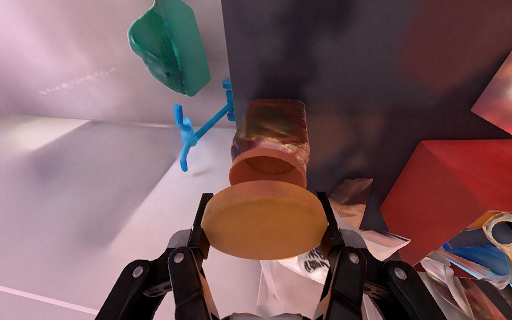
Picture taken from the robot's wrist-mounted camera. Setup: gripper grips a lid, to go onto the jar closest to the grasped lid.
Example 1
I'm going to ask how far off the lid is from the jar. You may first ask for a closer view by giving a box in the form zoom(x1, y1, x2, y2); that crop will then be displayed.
zoom(130, 60, 390, 320)
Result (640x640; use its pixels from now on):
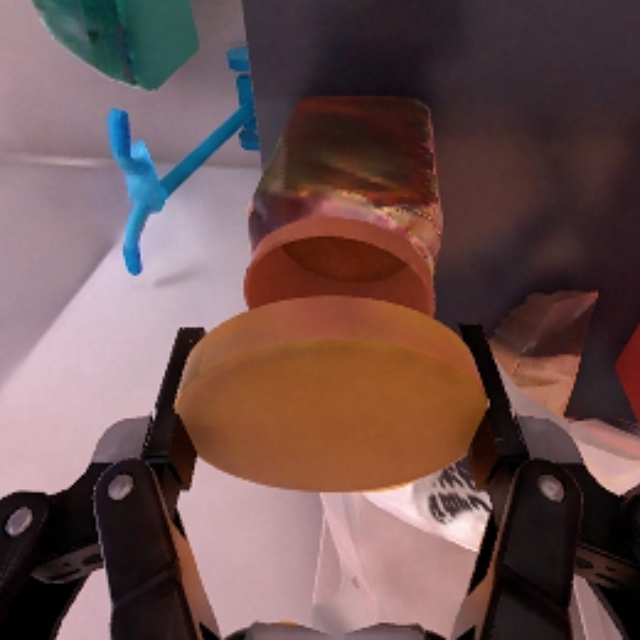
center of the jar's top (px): [335, 306]
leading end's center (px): [328, 394]
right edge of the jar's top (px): [432, 321]
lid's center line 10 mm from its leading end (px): [329, 430]
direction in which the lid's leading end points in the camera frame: [0.01, -0.64, 0.77]
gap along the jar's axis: 46.5 mm
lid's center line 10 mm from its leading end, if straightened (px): [323, 430]
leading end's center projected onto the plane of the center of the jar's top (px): [345, 274]

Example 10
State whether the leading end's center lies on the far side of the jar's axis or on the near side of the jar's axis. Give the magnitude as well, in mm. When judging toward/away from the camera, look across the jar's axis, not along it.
near side, 18.2 mm

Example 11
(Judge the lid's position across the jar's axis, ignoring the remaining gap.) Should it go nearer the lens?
No

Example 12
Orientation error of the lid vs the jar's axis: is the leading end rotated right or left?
left

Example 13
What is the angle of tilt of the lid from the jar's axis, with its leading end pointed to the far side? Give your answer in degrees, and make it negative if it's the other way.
2

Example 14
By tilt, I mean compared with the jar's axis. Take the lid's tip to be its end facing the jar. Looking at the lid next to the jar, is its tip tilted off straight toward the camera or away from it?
Its tip is tilted off away from the camera.
